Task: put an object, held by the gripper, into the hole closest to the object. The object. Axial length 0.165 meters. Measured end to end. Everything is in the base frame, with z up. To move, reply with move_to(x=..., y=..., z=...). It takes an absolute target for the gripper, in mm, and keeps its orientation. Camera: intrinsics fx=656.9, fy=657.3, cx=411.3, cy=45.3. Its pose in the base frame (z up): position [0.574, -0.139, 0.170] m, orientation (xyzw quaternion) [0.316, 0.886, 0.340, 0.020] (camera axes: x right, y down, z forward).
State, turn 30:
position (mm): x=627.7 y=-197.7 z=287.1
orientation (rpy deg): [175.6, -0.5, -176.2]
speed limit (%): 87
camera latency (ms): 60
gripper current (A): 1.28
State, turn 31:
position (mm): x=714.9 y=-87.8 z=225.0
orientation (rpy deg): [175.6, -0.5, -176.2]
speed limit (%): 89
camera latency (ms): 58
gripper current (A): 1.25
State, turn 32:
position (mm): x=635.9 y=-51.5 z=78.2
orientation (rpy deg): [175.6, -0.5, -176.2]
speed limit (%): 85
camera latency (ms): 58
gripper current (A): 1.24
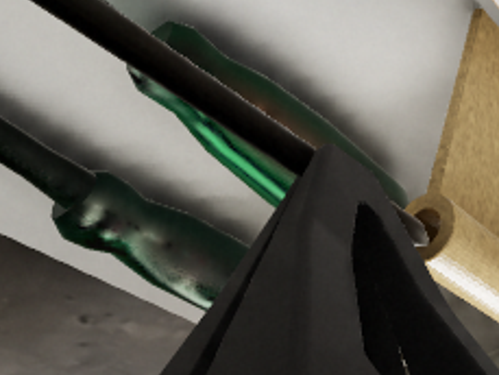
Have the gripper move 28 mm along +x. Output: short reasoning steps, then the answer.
Now at x=635.9 y=-51.5 z=78.2
Move by x=28.0 y=0.0 z=0.0
x: 635.9 + 28.0 = 663.9
y: -51.5 + 0.0 = -51.5
z: 78.2 + 0.0 = 78.2
Answer: move_to(x=663.9, y=-51.5, z=78.2)

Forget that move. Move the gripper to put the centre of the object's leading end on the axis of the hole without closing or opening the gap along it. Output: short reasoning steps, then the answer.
Now at x=635.9 y=-51.5 z=78.2
Move by x=0.4 y=0.0 z=-5.2
x: 635.9 + 0.4 = 636.3
y: -51.5 + 0.0 = -51.5
z: 78.2 - 5.2 = 73.0
Answer: move_to(x=636.3, y=-51.5, z=73.0)

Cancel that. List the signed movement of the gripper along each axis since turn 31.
x=-79.0 y=36.3 z=-146.8

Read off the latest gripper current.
1.24 A
